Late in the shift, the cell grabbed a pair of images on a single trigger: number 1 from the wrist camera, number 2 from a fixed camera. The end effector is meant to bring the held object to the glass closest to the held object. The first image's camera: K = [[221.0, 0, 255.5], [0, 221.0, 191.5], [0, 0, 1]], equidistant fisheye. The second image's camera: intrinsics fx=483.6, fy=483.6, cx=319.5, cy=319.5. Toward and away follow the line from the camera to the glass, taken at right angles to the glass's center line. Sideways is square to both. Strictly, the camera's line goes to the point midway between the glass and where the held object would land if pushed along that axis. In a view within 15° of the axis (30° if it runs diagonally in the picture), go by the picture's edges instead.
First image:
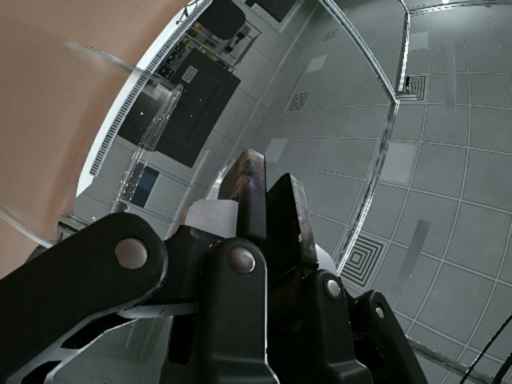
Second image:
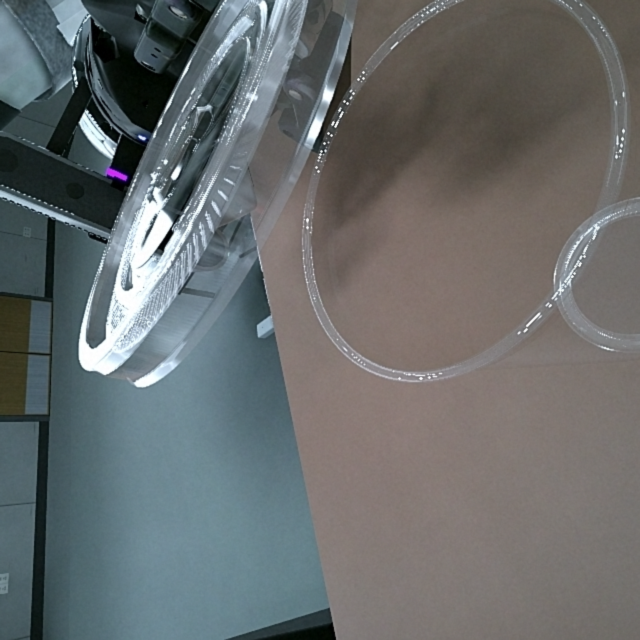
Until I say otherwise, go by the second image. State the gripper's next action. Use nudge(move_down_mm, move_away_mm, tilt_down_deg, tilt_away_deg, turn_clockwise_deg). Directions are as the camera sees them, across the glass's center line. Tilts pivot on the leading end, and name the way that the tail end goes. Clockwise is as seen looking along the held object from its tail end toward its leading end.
nudge(-12.9, -15.4, 11, -10, 0)
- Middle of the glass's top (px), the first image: (131, 177)
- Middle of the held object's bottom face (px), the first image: (195, 246)
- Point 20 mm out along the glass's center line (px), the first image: (167, 193)
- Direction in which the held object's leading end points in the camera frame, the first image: [-0.86, -0.38, -0.33]
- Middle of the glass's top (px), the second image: (411, 186)
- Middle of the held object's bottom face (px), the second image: (215, 174)
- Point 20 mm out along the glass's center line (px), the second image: (351, 161)
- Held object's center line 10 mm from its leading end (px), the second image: (174, 151)
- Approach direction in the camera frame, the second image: [0.79, 0.12, 0.60]
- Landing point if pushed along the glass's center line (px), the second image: (358, 220)
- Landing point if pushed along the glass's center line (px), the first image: (116, 216)
